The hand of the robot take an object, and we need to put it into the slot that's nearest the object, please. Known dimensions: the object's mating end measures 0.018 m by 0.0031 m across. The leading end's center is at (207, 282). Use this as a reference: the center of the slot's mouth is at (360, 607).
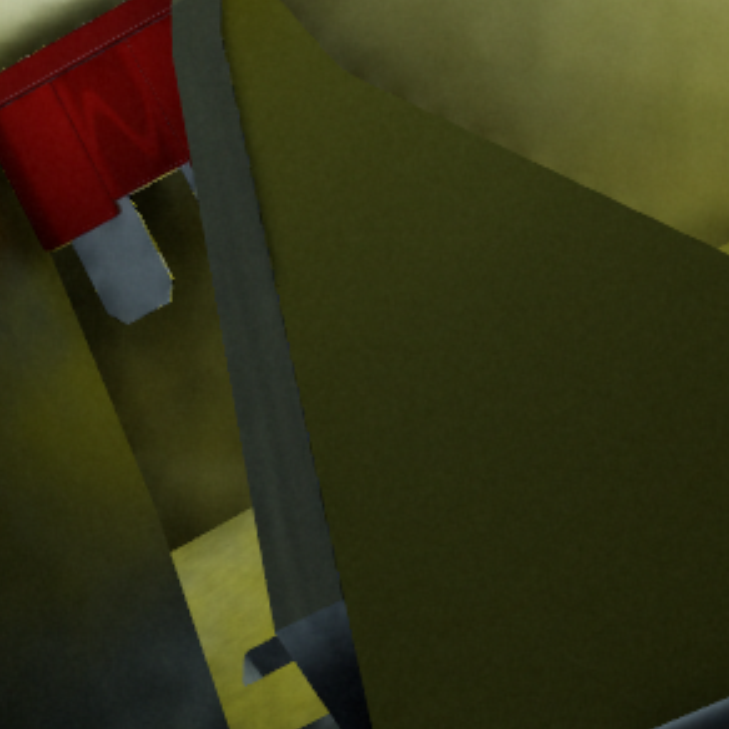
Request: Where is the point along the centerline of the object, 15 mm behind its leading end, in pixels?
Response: (107, 89)

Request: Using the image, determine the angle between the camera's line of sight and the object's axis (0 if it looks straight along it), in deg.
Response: 89°

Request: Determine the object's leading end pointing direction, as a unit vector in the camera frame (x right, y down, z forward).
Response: [0.46, 0.88, -0.14]

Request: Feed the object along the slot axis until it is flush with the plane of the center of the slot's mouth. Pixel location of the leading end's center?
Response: (388, 541)

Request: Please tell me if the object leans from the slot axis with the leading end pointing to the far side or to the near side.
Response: Near side

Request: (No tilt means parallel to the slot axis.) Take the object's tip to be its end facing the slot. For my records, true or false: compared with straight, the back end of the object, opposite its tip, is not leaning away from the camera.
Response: False

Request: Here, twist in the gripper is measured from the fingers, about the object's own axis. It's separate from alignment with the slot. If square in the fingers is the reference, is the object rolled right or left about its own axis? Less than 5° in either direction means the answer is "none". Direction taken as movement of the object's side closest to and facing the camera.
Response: none

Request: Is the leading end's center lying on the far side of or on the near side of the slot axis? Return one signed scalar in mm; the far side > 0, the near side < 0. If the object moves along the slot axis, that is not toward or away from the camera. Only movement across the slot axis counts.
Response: 5.1

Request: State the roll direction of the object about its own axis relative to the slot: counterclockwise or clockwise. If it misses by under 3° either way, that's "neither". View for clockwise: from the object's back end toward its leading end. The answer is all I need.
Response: neither
